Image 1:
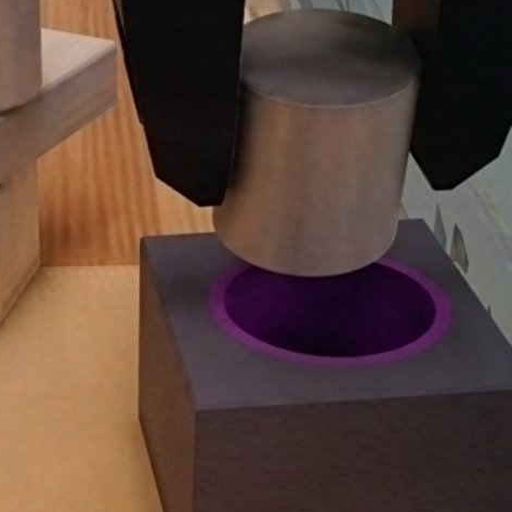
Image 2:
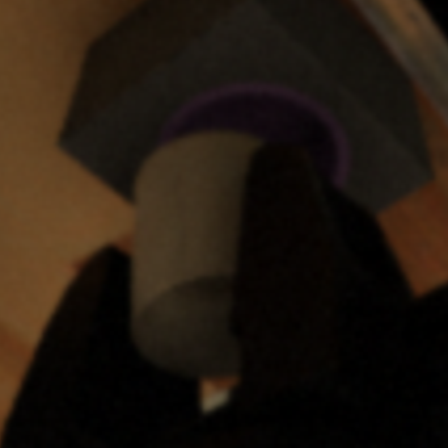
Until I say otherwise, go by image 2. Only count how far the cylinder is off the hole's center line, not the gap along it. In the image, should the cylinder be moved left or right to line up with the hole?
Right
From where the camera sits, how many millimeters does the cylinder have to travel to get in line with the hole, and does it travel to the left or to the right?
6.9 mm, to the right
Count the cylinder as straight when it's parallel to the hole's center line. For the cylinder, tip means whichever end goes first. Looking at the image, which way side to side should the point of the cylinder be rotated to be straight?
Right
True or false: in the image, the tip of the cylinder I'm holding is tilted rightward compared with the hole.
False
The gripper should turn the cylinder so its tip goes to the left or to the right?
So the tip goes to the right.
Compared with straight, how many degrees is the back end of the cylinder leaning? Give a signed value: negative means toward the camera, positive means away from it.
+7°
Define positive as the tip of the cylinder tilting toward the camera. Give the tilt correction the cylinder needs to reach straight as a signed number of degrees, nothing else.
-7
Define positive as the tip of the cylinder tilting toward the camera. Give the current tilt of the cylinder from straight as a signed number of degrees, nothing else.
7
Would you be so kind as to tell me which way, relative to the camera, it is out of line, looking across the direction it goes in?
Toward the camera
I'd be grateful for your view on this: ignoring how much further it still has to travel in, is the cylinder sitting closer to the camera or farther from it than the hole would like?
closer
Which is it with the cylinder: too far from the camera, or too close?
Too close to the camera, 2.8 mm.
